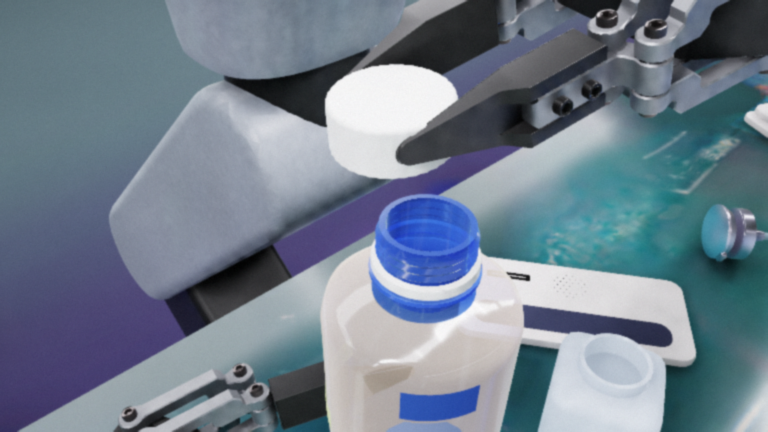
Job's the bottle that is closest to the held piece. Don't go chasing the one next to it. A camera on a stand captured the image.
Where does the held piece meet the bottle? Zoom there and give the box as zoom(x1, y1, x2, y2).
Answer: zoom(180, 0, 510, 330)
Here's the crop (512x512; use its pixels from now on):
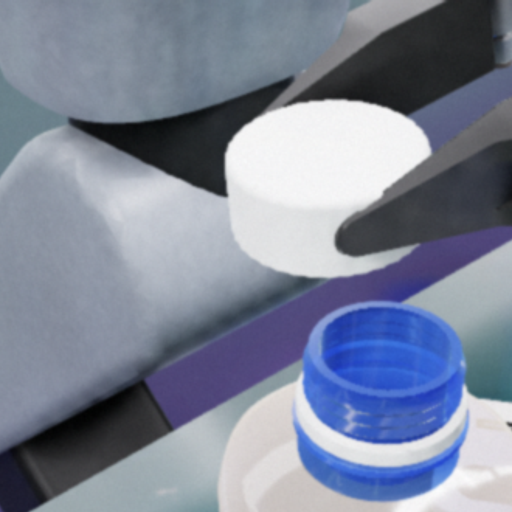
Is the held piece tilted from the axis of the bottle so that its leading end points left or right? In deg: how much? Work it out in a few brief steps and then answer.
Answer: Leading end at (330, 218)
10 mm back along its center line: (328, 172)
If it were straight, that would be at (332, 171)
The difference has a component of 3.9 px left
At about 5.56 px/mm, that's 3.9 / 5.56 = 0.7 mm
Its upper end leans asin(0.7 / 10) = 4° that way, so its leading end points right
Answer: 4° right
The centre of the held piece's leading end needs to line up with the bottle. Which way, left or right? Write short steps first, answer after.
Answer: Leading end at (330, 218), bottle at (385, 346)
Gap along the axis ≈ 24.4 mm
Pushed straight on, it lands at (326, 323)
Its miss has a component of 59.9 px left
Scale that way ≈ 5.09 px/mm
Offset = 59.9 / 5.09 = 11.8 mm
Answer: right
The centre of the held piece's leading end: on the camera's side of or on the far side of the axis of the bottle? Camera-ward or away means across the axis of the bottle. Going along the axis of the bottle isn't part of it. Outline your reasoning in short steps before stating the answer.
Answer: Leading end at (330, 218), bottle at (385, 346)
Gap along the axis ≈ 24.4 mm
Pushed straight on, it lands at (326, 323)
Its miss has a component of 19.5 px away from the camera
Scale that way ≈ 3.12 px/mm
Offset = 19.5 / 3.12 = 6.2 mm
Answer: far side
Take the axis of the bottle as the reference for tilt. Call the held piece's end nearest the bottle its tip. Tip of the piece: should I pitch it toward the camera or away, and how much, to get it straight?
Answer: Toward, 2°
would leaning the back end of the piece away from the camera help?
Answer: yes
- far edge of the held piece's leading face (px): (335, 166)
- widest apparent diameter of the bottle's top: 153 px
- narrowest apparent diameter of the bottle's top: 95 px
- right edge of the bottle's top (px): (463, 350)
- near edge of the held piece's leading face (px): (325, 278)
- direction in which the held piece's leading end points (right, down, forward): [0.05, 0.76, 0.64]
